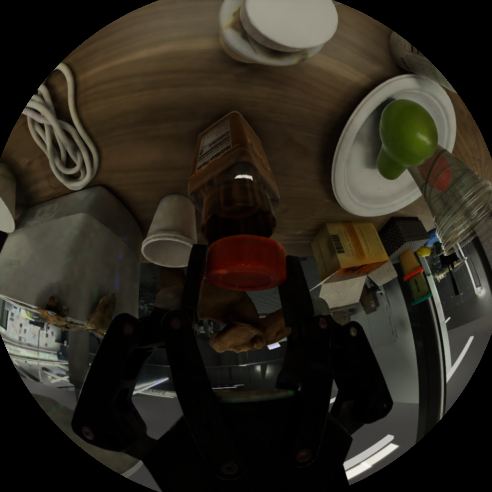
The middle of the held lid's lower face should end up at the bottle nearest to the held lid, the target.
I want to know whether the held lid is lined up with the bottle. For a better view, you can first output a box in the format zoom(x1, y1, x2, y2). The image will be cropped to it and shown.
zoom(180, 170, 320, 310)
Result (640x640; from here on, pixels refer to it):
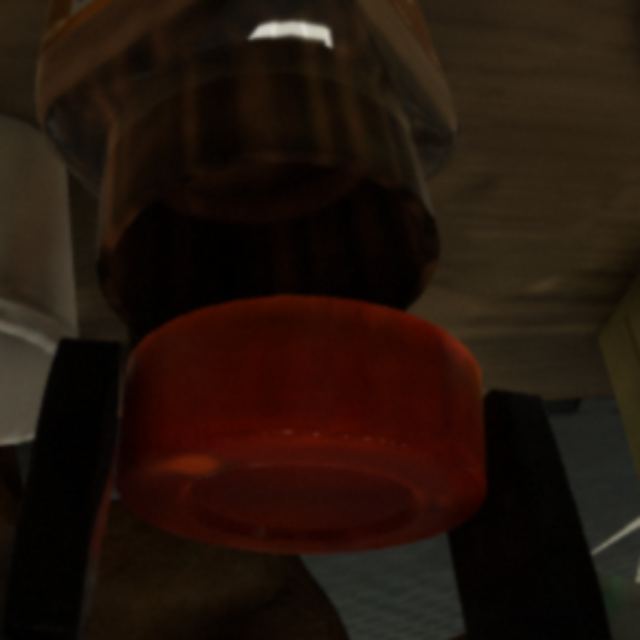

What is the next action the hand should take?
Swing the held lid's rear end 7° to the right, pivoting on its leading end. Shift the held lid 2.2 mm to the left and 19.0 mm nearer to the camera. Then slide it straight on.

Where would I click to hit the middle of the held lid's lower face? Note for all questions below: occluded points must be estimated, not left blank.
(303, 391)

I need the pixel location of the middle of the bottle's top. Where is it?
(270, 273)

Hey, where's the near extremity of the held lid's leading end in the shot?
(293, 293)

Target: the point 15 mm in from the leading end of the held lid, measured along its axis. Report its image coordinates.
(301, 506)

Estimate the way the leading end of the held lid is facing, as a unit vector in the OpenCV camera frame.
[0.02, -0.87, 0.49]

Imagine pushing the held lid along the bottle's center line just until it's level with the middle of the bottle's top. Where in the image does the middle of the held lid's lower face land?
(299, 359)
